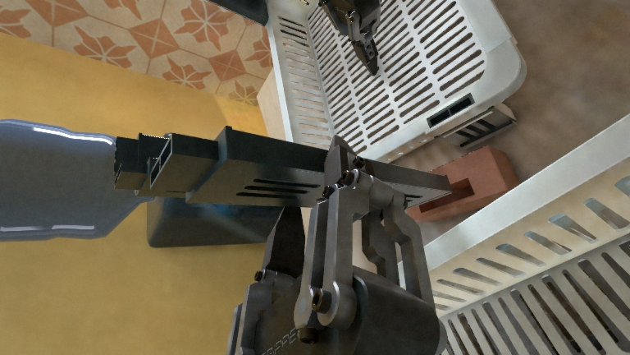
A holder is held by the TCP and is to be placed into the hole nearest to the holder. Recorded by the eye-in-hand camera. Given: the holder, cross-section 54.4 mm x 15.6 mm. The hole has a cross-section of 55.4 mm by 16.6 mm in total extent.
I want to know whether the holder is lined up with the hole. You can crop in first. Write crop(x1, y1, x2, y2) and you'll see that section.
crop(240, 60, 510, 330)
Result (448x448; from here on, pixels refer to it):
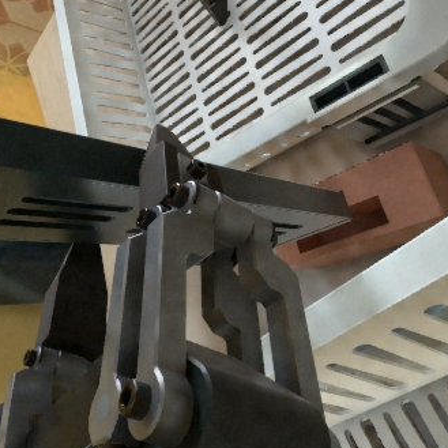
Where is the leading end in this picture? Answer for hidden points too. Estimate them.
(317, 224)
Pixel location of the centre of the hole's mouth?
(336, 226)
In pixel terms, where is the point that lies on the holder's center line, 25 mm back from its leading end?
(294, 222)
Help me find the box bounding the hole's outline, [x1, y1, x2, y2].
[292, 194, 389, 253]
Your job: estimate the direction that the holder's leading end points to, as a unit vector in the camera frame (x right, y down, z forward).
[0.77, 0.10, 0.63]
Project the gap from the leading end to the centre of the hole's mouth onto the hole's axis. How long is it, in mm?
16.6 mm
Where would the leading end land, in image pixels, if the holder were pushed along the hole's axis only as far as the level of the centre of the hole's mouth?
(331, 226)
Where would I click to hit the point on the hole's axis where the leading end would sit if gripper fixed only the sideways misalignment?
(322, 224)
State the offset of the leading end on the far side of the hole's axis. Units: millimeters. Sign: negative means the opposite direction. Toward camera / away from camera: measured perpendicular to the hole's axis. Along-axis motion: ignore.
2.9
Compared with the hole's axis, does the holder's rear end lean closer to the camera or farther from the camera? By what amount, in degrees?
1° closer
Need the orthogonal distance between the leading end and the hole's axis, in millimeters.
3.0
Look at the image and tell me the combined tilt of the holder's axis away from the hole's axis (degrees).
1
